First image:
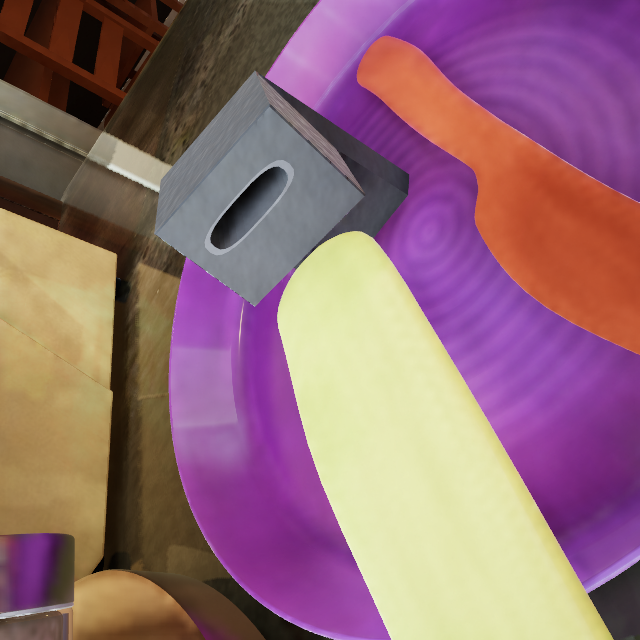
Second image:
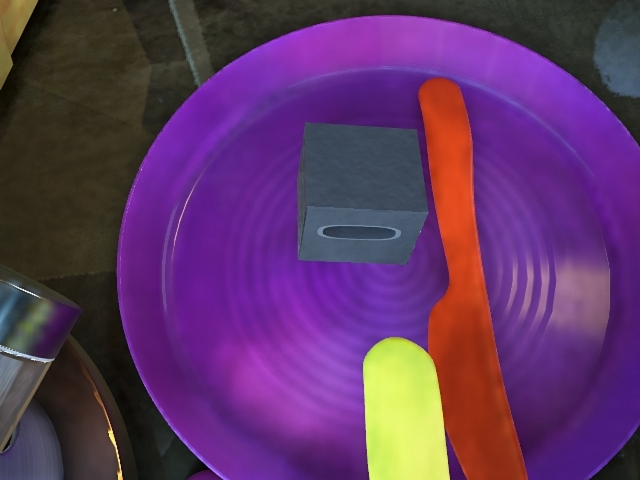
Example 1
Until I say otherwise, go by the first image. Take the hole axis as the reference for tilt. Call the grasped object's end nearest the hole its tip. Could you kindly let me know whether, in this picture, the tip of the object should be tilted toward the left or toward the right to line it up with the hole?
The tip should be tilted toward the right.
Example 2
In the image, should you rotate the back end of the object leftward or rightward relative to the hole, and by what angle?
Leftward, 3°
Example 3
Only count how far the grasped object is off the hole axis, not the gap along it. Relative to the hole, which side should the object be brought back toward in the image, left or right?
Left
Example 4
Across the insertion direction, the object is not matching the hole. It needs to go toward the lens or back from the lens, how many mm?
Back from the lens, 2.0 mm.
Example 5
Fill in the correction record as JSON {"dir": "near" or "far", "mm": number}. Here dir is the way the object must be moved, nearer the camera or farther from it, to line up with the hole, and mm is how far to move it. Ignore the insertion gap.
{"dir": "far", "mm": 2.0}
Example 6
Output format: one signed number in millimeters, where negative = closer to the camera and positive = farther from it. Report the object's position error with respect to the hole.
-2.0
